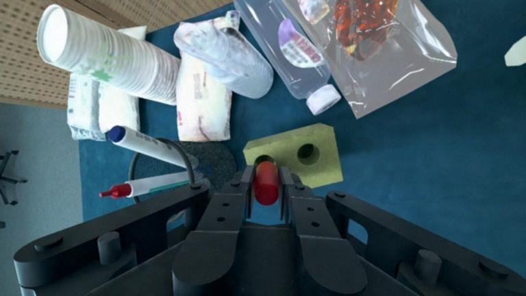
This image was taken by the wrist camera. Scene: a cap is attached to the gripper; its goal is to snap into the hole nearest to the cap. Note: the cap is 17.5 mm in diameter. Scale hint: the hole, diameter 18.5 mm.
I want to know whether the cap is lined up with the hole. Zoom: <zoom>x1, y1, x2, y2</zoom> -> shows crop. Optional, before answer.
<zoom>230, 130, 330, 230</zoom>
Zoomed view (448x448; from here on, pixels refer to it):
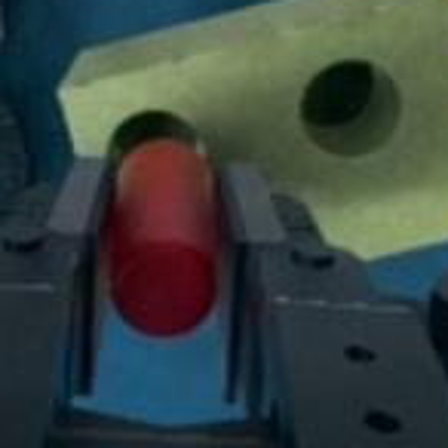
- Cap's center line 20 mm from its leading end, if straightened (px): [163, 227]
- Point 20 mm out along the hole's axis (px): [152, 194]
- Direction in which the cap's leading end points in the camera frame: [0.02, -0.20, 0.98]
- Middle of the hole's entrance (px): [154, 157]
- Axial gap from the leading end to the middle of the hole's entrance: 5.2 mm
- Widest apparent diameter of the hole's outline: 99 px
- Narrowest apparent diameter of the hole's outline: 94 px
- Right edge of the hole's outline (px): [204, 159]
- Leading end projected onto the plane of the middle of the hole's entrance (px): [164, 175]
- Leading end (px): [164, 185]
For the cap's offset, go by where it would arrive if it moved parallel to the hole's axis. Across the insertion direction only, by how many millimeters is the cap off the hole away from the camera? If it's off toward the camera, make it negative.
+3.5 mm
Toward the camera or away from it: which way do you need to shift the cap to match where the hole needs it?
Toward
